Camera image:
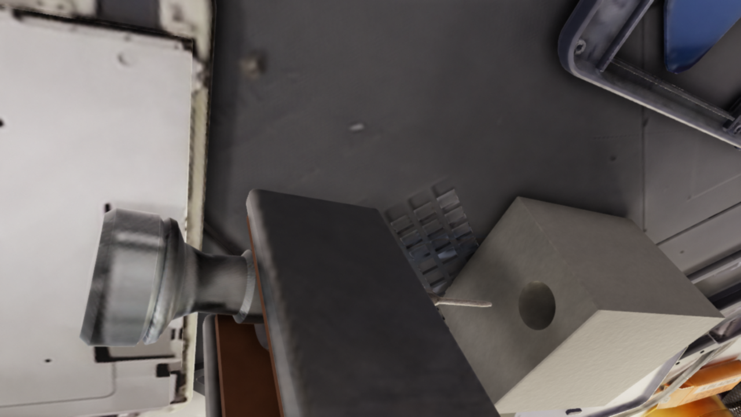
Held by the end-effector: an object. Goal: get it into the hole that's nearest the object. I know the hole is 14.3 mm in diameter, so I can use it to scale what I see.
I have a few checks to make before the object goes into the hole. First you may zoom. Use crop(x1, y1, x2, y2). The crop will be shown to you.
crop(390, 167, 640, 417)
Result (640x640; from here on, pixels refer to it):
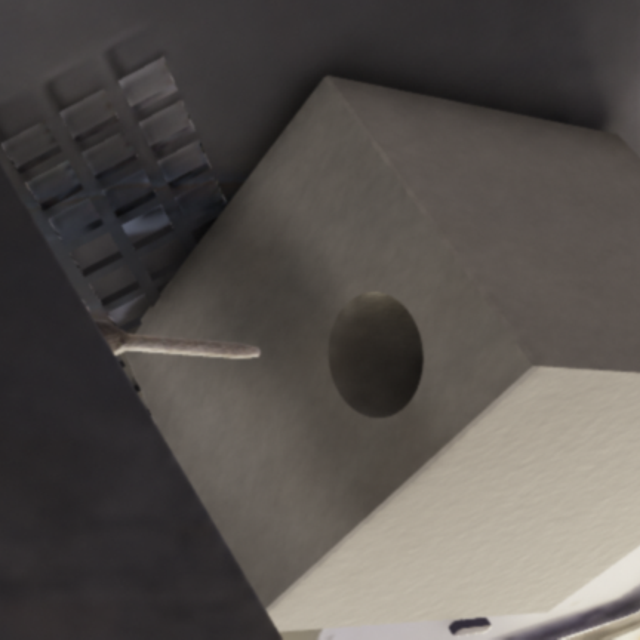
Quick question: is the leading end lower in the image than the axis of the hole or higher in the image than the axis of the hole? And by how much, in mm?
Lower, 0.6 mm
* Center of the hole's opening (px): (373, 354)
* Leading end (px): (258, 352)
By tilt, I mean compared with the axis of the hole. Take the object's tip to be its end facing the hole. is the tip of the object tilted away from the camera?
yes
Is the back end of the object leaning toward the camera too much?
Yes
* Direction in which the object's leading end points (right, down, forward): [0.84, 0.17, 0.51]
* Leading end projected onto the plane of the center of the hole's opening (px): (405, 361)
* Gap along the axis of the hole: 21.4 mm
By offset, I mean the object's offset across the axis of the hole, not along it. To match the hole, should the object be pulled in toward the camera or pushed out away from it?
Pushed out
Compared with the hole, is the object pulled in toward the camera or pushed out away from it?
Pulled in
